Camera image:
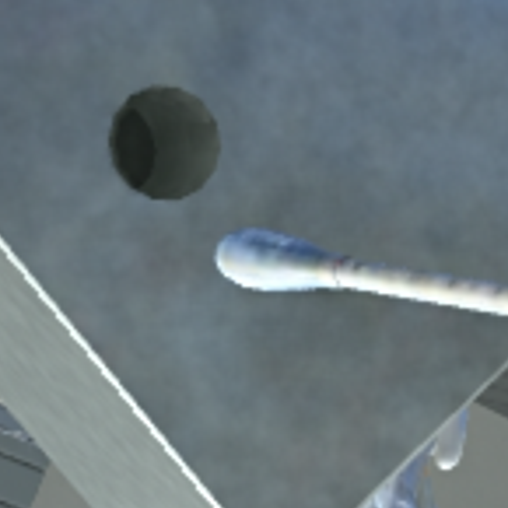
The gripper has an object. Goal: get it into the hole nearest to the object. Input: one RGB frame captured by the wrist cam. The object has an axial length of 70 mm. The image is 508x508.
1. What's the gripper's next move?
Swing the object's tail end 6.1° toward the top of the picture and 9.1° toward the viewer, pivoting on its leading end. Shift the object 0.009 m toward the top of the picture and 0.003 m toward the viewer. Then push it straight in.

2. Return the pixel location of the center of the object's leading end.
(228, 253)

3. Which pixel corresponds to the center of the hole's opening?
(165, 143)

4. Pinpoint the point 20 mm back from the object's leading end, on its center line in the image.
(390, 280)

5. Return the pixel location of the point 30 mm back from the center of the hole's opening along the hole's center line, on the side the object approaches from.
(346, 121)

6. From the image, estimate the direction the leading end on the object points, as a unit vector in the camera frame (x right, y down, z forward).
[-0.74, -0.12, 0.66]

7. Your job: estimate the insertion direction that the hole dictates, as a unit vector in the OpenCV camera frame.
[-0.62, -0.02, 0.78]

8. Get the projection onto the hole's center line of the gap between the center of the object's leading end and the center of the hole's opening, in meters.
0.004

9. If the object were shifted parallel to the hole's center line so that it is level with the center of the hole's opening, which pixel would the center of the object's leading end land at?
(207, 253)
